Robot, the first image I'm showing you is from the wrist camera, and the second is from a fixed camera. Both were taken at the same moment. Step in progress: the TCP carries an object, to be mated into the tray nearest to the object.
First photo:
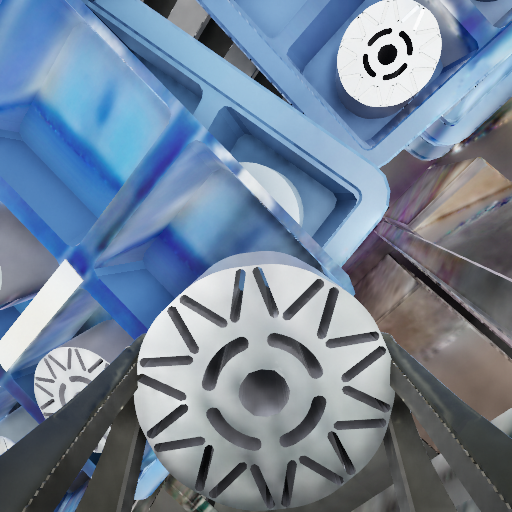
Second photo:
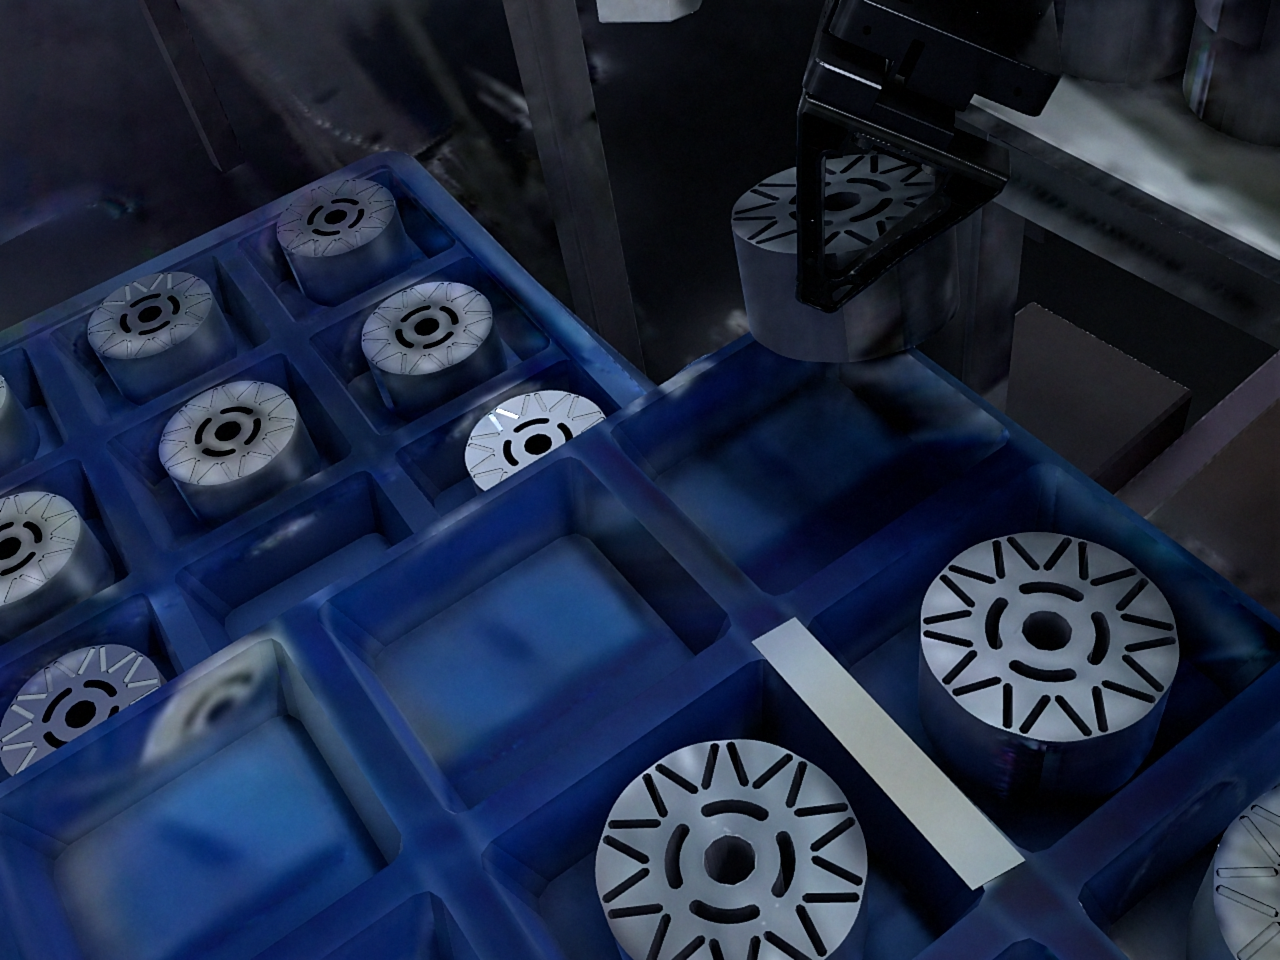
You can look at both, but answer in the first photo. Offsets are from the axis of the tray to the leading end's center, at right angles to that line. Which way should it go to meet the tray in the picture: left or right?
Left

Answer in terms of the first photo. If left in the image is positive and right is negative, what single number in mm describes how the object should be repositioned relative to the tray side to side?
+35.5 mm

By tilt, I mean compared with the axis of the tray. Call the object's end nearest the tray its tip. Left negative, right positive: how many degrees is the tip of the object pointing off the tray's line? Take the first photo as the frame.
-13°

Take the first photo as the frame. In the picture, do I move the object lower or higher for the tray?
Move it higher in the picture.

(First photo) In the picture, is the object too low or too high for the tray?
It's too low in the picture.

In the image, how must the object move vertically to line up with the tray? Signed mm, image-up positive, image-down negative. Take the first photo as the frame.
+14.6 mm

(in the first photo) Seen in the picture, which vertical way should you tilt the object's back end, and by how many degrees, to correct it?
Down, 6°

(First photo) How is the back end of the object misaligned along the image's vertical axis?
Tilted up

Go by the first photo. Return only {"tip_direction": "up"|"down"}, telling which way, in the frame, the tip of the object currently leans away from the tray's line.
{"tip_direction": "down"}
